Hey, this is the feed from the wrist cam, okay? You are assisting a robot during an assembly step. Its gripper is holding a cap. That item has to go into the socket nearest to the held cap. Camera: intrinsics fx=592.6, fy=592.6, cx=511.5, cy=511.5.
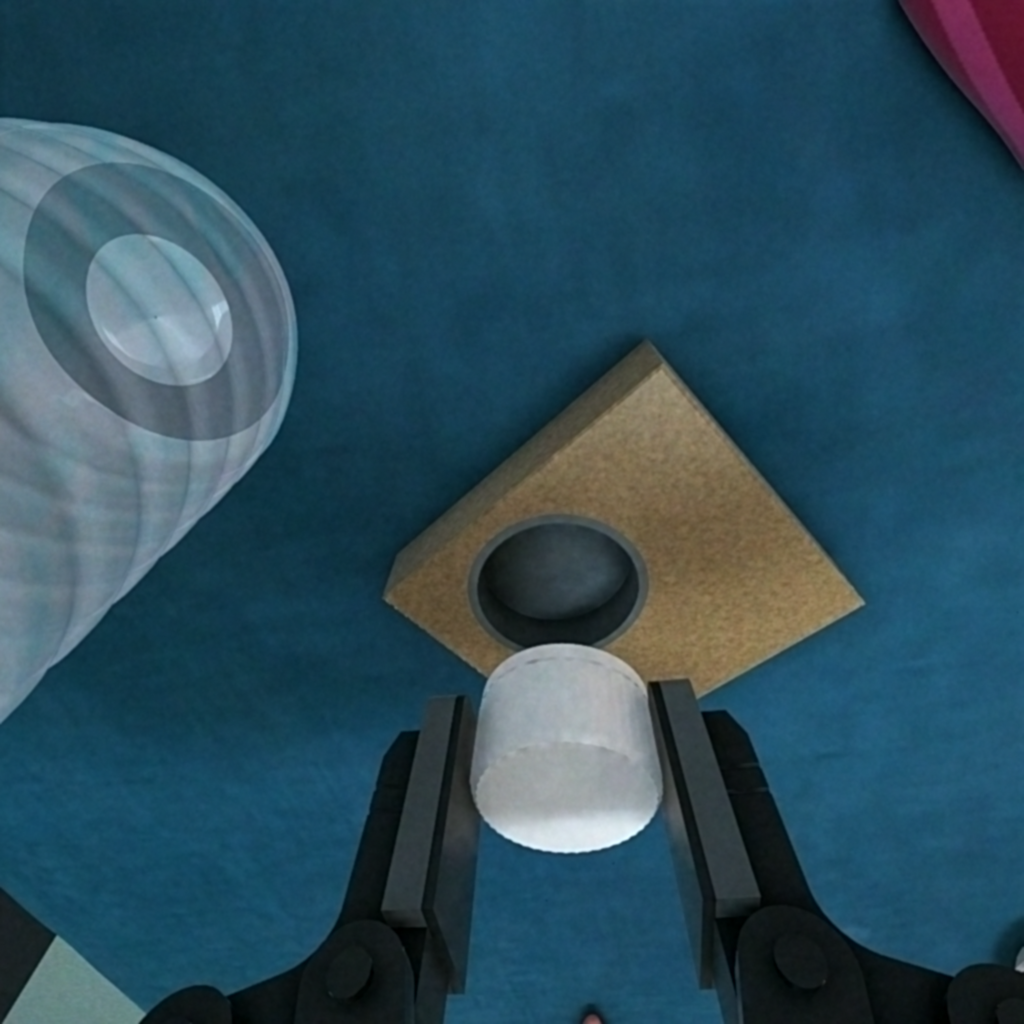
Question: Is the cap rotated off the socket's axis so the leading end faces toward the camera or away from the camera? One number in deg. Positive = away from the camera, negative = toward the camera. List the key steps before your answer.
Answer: Leading end at x=563, y=704
20 mm back along its center line: x=567, y=800
If it were straight, that would be at x=568, y=799
The difference has a component of 0.5 px away from the camera
At about 3.74 px/mm, that's 0.5 / 3.74 = 0.1 mm
Its back end leans asin(0.1 / 20) = 0° that way
So: 0
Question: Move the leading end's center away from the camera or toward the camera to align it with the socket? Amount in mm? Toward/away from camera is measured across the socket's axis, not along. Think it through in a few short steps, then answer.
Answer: Leading end at x=563, y=704, socket at x=557, y=592
Gap along the axis ≈ 28.7 mm
Pushed straight in, it lands at x=557, y=609
Its miss has a component of 17.1 px away from the camera
Scale that way ≈ 3.36 px/mm
Offset = 17.1 / 3.36 = 5.1 mm
So: 5.1 mm toward
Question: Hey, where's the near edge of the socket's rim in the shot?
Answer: x=553, y=522
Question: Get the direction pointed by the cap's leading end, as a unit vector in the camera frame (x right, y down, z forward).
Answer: [0.04, -0.51, 0.86]
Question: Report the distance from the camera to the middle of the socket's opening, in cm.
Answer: 13.9 cm
